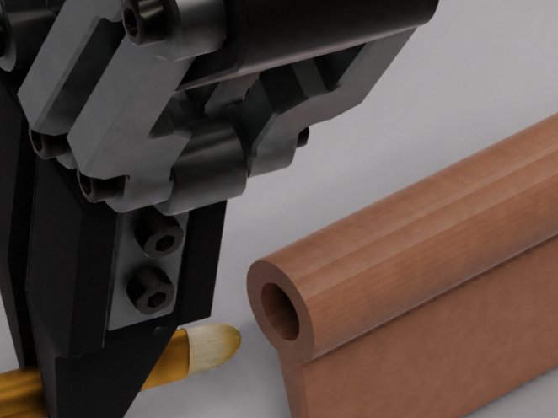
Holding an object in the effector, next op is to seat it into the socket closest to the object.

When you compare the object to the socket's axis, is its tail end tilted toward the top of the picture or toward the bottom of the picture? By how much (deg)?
up, 11°
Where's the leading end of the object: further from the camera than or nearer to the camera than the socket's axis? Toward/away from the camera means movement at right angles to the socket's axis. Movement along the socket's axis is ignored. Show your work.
Leading end at [242, 338], socket at [280, 311]
Gap along the axis ≈ 2.5 mm
Pushed straight in, it lands at [256, 330]
Its miss has a component of 29.3 px further from the camera
Scale that way ≈ 3.34 px/mm
Offset = 29.3 / 3.34 = 8.8 mm
Answer: further
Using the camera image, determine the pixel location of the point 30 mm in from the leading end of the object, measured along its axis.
[49, 389]
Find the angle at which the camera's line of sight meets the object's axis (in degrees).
62°
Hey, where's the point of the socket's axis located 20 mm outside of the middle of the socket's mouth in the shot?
[160, 372]
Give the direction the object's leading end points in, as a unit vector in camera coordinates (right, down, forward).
[0.82, -0.22, 0.53]
